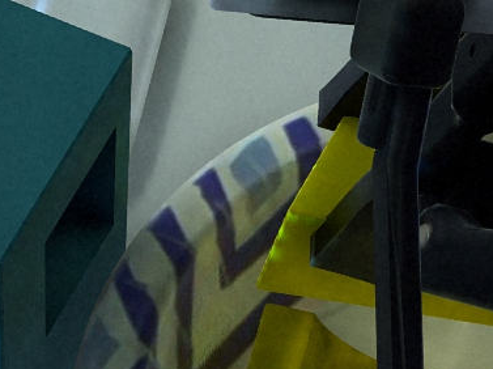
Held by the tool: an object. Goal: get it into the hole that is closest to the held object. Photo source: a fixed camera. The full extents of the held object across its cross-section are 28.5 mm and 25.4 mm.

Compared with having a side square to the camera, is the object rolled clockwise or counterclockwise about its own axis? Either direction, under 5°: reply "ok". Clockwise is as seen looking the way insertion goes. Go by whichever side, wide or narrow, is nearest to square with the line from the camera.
clockwise
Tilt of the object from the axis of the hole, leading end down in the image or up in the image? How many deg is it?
6.1° up
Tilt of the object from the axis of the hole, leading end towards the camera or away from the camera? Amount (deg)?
7.9° towards
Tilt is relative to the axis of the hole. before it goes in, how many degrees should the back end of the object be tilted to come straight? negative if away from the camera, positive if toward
+7.9°
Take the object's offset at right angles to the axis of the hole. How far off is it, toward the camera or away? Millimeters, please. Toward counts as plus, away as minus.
-7 mm
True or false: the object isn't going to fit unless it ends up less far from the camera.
True
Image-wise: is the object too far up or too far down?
Too far up
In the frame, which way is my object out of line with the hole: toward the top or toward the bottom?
top
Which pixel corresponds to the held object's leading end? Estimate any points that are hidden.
(300, 198)
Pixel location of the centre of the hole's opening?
(80, 233)
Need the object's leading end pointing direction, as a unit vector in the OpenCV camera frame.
[-0.87, -0.48, 0.11]
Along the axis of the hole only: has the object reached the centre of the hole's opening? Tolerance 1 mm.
no
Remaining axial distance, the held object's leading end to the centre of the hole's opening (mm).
33 mm
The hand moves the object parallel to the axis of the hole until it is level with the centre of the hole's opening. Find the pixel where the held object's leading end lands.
(133, 130)
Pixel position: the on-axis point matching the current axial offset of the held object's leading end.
(248, 303)
